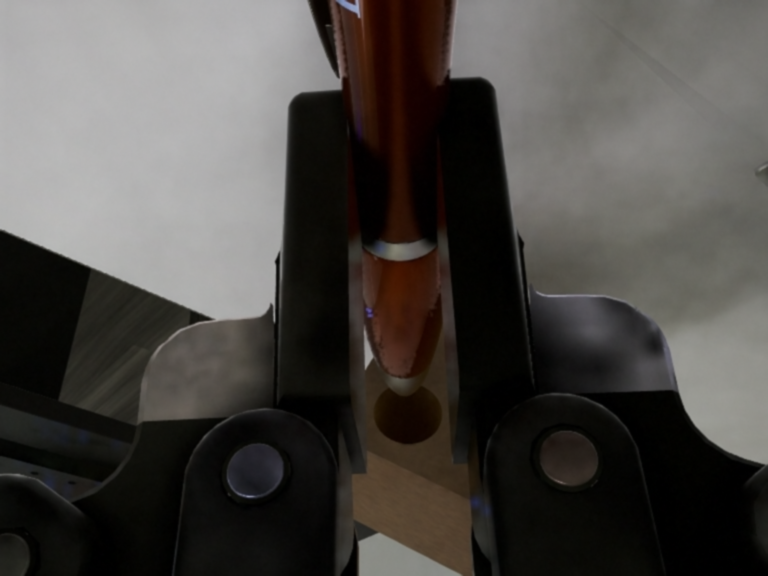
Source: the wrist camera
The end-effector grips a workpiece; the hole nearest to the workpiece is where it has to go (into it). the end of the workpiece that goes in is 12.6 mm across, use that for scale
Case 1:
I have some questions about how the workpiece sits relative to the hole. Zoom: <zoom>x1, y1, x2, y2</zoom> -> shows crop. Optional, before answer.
<zoom>210, 110, 610, 510</zoom>
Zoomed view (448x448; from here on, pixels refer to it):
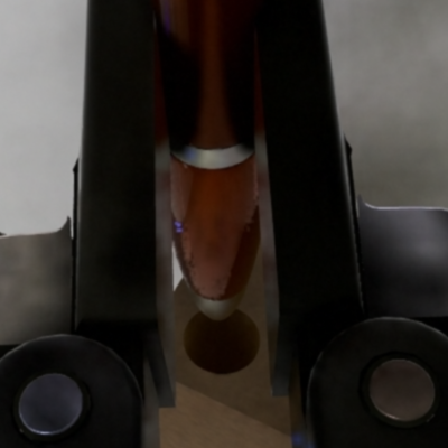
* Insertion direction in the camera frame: [0.02, 0.60, 0.80]
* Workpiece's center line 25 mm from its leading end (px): [215, 240]
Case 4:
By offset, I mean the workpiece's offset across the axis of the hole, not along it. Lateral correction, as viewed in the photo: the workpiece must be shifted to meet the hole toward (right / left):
Right
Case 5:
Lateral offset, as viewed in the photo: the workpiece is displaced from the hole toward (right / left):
Left
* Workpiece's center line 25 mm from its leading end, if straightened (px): [218, 222]
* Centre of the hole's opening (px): [221, 339]
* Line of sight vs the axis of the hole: 28 deg
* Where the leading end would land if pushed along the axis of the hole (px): [217, 358]
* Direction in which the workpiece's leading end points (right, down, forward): [0.04, 0.51, 0.86]
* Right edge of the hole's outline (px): [260, 339]
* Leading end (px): [218, 310]
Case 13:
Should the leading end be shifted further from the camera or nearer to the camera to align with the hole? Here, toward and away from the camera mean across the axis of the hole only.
Further
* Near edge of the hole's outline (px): [221, 374]
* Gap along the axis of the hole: 17.2 mm
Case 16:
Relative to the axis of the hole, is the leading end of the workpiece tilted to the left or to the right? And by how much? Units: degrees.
1 deg right
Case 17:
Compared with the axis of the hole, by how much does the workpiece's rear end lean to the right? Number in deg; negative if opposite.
-1
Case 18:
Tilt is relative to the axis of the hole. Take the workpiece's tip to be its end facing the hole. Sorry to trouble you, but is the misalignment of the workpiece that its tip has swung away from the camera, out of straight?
Yes
